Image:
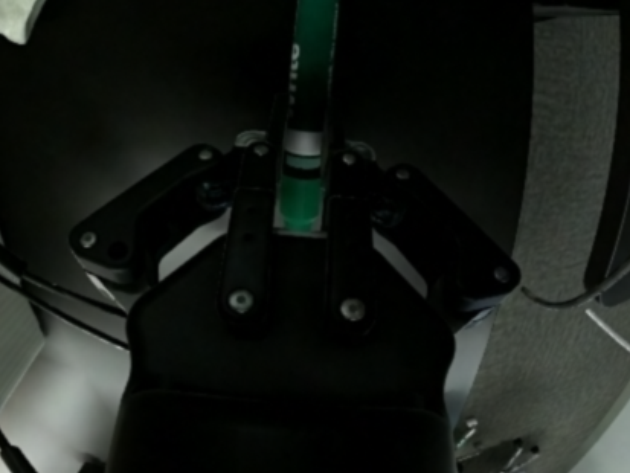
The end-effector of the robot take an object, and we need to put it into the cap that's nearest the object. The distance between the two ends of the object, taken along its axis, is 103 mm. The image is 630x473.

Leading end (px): (302, 170)
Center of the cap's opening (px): (302, 172)
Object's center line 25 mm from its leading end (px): (307, 119)
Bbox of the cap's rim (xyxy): [284, 166, 320, 178]
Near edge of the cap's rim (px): (302, 178)
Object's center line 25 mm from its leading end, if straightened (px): (306, 119)
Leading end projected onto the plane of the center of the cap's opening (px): (302, 173)

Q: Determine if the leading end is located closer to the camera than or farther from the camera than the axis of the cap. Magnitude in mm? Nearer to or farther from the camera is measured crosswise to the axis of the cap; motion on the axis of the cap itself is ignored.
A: Can't tell exactly from this view: somewhere between 5 mm closer and 5 mm farther. I'd look again from closer, or from another side.
